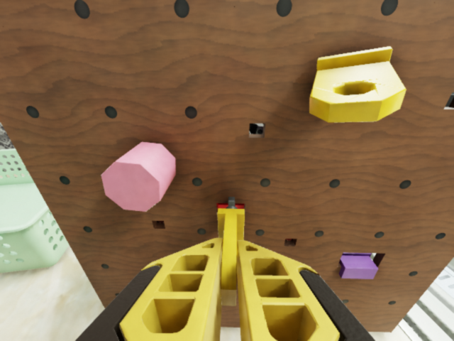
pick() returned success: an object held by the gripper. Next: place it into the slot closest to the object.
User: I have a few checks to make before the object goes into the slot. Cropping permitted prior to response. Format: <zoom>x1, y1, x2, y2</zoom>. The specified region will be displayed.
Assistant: <zoom>160, 160, 300, 300</zoom>
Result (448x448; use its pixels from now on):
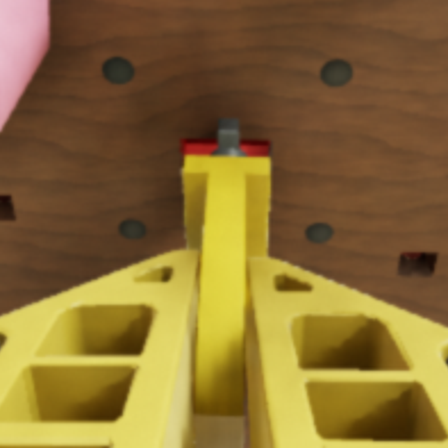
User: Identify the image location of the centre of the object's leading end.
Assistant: [229, 150]
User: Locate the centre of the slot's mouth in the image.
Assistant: [226, 157]
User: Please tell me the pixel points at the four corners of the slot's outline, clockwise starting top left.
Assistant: [180, 139], [272, 140], [271, 175], [181, 173]
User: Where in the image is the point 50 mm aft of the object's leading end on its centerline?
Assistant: [219, 418]
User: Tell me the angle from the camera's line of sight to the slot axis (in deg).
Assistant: 40°
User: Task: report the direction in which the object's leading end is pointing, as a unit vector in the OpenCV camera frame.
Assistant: [0.04, -0.51, 0.86]
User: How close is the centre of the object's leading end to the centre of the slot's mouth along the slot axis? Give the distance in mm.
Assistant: 1.1 mm
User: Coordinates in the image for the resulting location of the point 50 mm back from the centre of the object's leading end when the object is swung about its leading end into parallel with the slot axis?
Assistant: [226, 408]
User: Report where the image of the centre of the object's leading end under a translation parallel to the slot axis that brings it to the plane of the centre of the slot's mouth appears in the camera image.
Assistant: [229, 146]
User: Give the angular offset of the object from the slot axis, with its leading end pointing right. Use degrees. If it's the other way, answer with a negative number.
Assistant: 1
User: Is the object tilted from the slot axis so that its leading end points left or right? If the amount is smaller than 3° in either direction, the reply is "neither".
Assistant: neither
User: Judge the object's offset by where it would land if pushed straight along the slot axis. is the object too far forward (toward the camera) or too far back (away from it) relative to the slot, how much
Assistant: too far forward, 2.7 mm
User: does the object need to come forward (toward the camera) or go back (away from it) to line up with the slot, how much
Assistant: back, 2.7 mm
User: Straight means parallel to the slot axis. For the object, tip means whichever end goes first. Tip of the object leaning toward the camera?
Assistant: Yes
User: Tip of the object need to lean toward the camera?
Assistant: No
